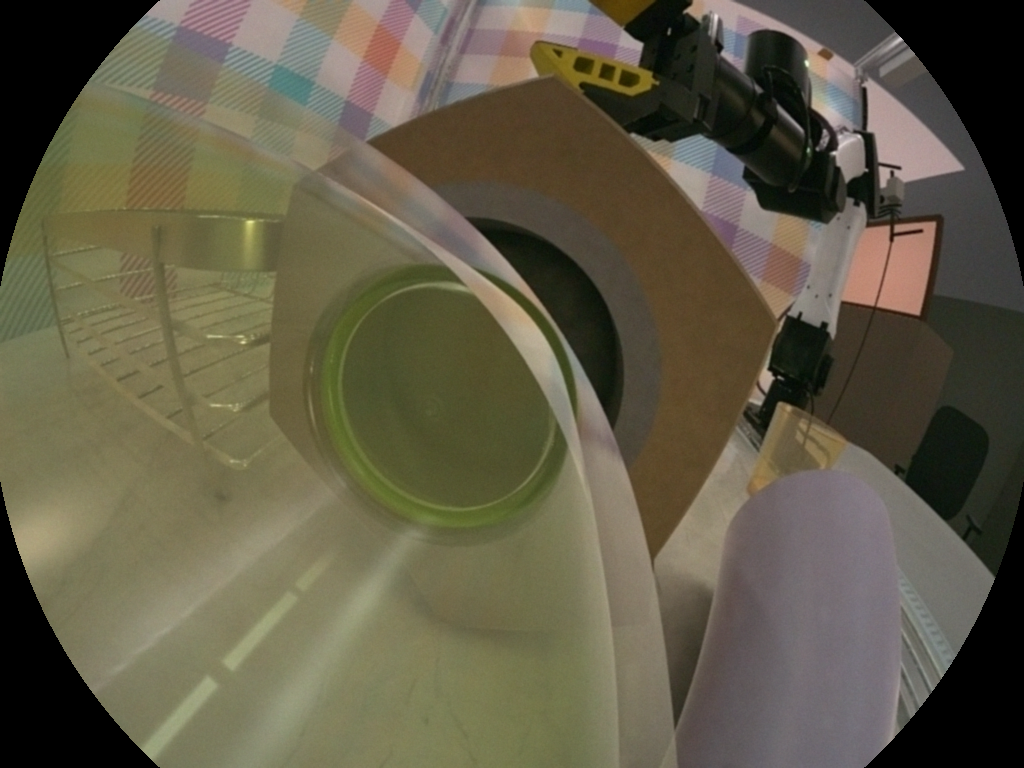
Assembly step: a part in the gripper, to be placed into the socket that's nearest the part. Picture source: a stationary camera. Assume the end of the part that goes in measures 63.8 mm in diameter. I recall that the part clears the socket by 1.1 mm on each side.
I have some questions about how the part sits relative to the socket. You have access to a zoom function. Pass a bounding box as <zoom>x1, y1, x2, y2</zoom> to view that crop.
<zoom>140, 40, 750, 650</zoom>
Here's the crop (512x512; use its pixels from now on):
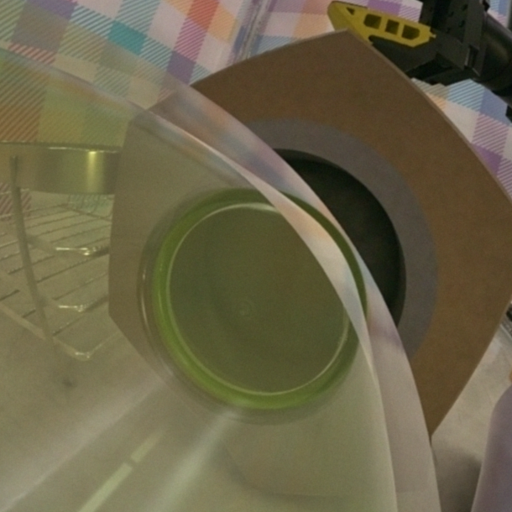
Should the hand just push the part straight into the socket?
Not yet. Tilt the part's back end 4° down in the image, pivoting on its leading end. Move the part 4.9 mm right and 5.1 mm up in the image. Then guide it straight in.
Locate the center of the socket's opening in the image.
(269,284)
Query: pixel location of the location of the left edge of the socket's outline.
(165,278)
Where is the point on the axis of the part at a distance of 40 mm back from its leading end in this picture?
(143,381)
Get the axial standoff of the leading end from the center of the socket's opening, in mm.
1.8 mm
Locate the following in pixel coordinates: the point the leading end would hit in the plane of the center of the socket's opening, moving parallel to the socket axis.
(252,302)
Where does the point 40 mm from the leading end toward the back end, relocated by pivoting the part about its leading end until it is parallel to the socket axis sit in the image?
(147,395)
